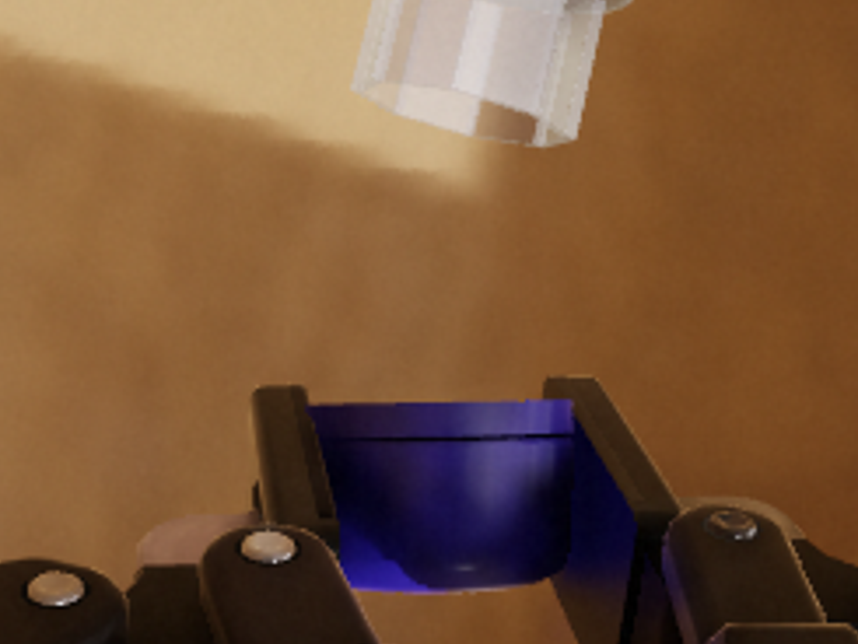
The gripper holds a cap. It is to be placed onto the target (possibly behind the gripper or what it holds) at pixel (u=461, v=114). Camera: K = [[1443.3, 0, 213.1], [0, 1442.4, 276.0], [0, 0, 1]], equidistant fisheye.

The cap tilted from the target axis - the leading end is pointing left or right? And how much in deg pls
Left, 15.2 deg
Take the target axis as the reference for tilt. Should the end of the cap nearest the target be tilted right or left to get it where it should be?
right
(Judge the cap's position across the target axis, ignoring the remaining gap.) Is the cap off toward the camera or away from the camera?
away from the camera
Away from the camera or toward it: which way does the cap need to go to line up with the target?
toward
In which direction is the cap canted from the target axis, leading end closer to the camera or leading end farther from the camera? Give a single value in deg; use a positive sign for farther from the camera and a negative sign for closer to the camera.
0.9
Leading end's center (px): (435, 402)
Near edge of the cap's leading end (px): (437, 402)
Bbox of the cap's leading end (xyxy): [299, 400, 572, 404]
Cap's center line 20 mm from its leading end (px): (437, 579)
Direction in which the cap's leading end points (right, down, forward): [-0.01, -1.00, 0.09]
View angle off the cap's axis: 89.8 deg
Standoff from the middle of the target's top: 32 mm
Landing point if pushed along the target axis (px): (502, 133)
